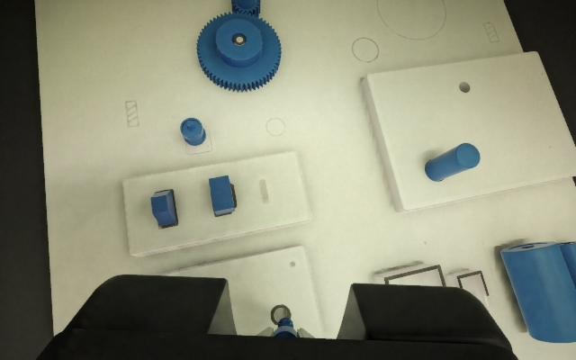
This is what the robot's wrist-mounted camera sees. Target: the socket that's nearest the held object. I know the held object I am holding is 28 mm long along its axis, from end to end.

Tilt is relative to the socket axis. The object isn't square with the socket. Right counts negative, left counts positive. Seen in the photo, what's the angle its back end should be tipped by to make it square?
-7°
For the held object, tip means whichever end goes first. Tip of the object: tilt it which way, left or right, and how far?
7° to the left
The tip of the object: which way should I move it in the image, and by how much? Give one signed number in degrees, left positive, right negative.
7°
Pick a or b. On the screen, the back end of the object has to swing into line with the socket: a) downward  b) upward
b
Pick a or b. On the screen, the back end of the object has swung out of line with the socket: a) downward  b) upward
a
